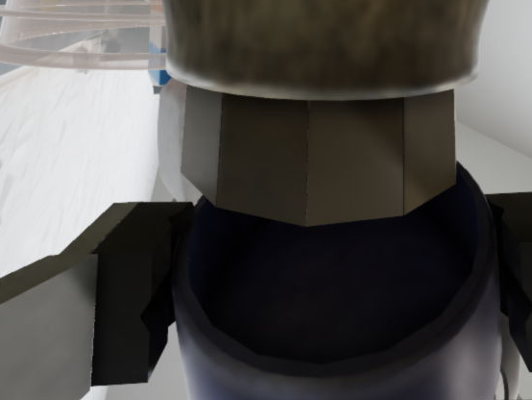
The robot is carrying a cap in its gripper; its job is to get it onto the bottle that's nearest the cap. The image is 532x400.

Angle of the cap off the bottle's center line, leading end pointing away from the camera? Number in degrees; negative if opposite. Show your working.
Leading end at [333, 202]
20 mm back along its center line: [343, 301]
If it were straight, that would be at [331, 321]
The difference has a component of 16.6 px away from the camera
At about 4.44 px/mm, that's 16.6 / 4.44 = 3.7 mm
Its rear end leans asin(3.7 / 20) = 11° that way, so its leading end points towards the camera
Answer: -11
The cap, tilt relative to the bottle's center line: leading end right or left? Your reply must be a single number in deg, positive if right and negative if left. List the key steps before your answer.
Leading end at [333, 202]
20 mm back along its center line: [343, 301]
If it were straight, that would be at [331, 321]
The difference has a component of 12.2 px right
At about 5.32 px/mm, that's 12.2 / 5.32 = 2.3 mm
Its rear end leans asin(2.3 / 20) = 7° that way, so its leading end points left
Answer: -7
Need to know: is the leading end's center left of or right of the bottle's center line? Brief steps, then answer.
Leading end at [333, 202], bottle at [323, 146]
Gap along the axis ≈ 10.0 mm
Pushed straight on, it lands at [335, 145]
Its miss has a component of 11.7 px right
Scale that way ≈ 5.16 px/mm
Offset = 11.7 / 5.16 = 2.3 mm
Answer: right
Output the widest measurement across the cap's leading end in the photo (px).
329 px
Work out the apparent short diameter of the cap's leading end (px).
259 px
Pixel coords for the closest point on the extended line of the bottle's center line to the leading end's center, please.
[322, 202]
